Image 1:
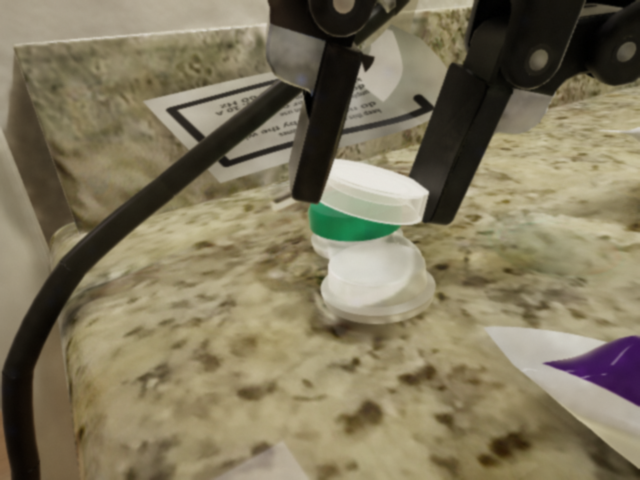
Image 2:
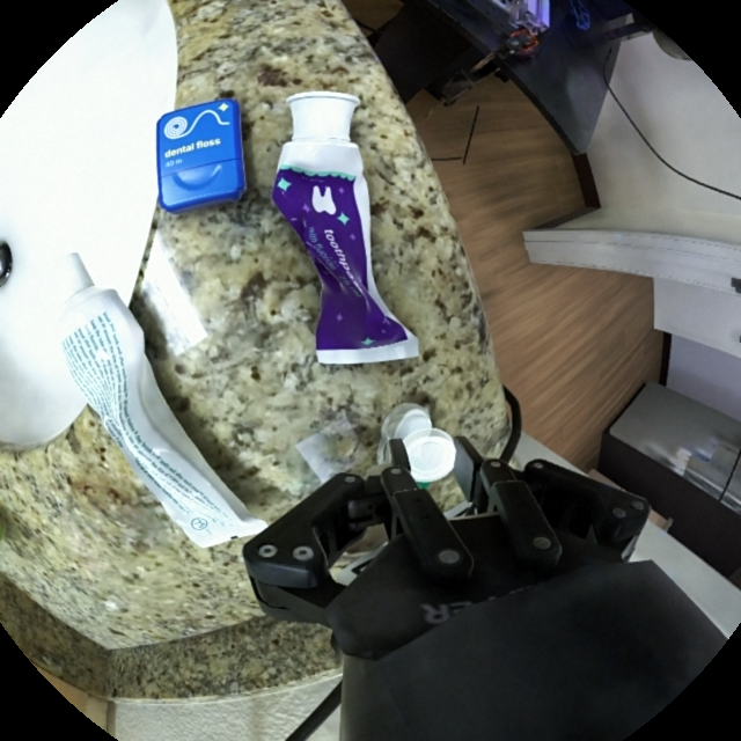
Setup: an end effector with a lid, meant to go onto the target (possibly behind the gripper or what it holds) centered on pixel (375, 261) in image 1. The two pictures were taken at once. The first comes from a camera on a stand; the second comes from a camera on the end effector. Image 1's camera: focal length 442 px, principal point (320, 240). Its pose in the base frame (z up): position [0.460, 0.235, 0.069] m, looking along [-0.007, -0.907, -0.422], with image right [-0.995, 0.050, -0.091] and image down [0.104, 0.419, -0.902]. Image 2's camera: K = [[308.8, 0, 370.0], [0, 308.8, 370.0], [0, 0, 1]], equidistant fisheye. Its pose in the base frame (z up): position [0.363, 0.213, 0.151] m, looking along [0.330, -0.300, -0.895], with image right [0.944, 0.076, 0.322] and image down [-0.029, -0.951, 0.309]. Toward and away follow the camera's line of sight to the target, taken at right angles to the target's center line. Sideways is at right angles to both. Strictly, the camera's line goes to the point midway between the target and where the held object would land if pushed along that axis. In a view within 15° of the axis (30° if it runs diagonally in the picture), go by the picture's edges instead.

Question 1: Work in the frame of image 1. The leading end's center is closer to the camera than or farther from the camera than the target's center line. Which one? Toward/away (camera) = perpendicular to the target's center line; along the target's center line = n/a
farther
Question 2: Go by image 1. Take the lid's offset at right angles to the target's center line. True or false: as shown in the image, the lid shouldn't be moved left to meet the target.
True
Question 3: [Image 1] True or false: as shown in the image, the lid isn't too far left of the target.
False
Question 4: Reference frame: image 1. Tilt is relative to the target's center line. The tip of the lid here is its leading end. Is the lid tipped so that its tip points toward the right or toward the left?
Its tip points toward the left.
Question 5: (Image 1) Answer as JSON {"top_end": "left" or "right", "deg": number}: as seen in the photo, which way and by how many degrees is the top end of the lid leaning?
{"top_end": "right", "deg": 18}
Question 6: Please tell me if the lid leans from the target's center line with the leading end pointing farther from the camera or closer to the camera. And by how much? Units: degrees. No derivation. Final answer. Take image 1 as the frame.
closer, 6°
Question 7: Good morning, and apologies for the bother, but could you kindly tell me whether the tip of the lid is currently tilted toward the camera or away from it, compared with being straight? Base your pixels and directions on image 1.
Toward
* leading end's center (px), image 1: (364, 202)
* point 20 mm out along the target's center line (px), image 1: (372, 193)
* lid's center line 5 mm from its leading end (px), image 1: (369, 184)
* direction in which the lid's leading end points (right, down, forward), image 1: [-0.23, 0.91, 0.35]
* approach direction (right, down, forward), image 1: [0.09, 0.90, 0.42]
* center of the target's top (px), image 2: (411, 433)
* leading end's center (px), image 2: (426, 452)
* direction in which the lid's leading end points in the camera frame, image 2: [0.00, -0.35, 0.94]
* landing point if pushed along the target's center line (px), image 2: (413, 438)
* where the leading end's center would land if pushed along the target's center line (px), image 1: (367, 255)
